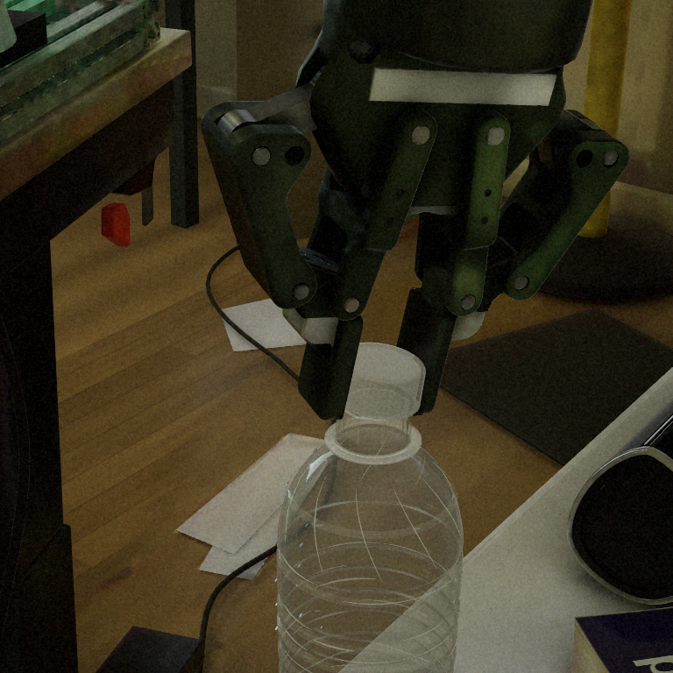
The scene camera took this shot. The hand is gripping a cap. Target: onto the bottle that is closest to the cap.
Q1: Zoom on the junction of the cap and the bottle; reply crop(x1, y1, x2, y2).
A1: crop(330, 310, 480, 460)
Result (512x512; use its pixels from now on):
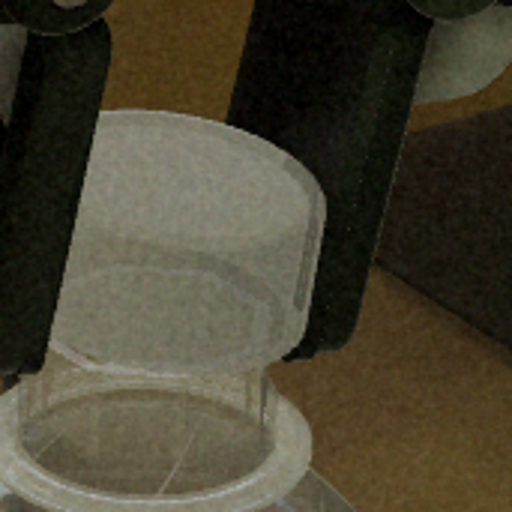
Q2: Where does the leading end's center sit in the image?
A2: (153, 300)
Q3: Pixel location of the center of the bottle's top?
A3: (149, 320)
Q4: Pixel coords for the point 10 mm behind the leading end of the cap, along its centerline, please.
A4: (171, 206)
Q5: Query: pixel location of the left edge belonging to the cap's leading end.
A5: (1, 277)
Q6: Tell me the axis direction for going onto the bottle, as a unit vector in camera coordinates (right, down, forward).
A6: [-0.02, 0.90, 0.43]
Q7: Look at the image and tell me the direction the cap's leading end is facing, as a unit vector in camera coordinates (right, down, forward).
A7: [-0.15, 0.89, 0.42]
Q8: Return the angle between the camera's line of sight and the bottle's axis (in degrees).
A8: 62°
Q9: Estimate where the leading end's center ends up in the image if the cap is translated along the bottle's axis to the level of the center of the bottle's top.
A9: (152, 335)
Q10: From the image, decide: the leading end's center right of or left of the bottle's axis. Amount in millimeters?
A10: right, 0.3 mm
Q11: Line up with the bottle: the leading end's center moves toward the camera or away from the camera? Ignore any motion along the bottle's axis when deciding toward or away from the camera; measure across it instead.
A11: away
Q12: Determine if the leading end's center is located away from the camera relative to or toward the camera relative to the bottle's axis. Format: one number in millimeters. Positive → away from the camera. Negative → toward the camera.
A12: -3.0
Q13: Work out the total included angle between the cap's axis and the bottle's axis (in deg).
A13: 8°
